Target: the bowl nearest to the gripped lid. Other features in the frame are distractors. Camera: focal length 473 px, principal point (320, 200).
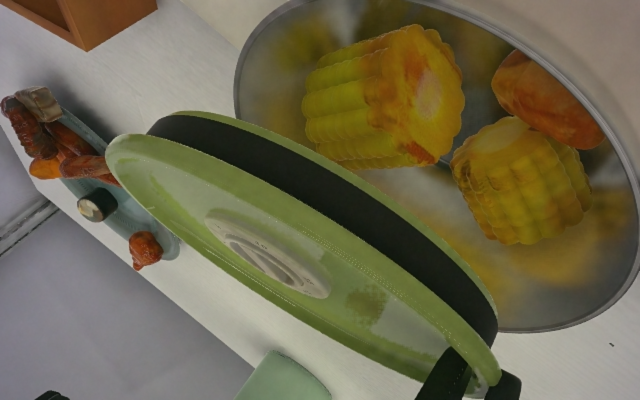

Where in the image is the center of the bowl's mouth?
(398, 196)
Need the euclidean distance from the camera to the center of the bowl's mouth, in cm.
13.2 cm
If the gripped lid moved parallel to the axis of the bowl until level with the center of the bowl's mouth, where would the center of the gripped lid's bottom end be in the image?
(347, 200)
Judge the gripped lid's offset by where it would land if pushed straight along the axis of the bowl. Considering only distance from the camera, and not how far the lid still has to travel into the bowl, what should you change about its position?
Move it closer to the camera
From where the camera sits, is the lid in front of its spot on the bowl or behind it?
behind
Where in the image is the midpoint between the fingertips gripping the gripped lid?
(481, 385)
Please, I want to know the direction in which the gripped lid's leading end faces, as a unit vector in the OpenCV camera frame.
[0.51, -0.79, 0.33]
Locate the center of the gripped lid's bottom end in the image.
(316, 238)
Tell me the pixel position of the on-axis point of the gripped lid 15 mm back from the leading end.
(289, 282)
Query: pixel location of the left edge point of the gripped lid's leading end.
(163, 144)
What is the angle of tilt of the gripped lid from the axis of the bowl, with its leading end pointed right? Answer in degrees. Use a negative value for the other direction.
-7
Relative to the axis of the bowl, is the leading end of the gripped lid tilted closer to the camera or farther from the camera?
Closer
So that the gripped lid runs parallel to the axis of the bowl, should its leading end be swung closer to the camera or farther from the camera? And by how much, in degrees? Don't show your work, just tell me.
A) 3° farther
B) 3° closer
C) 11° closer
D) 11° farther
D
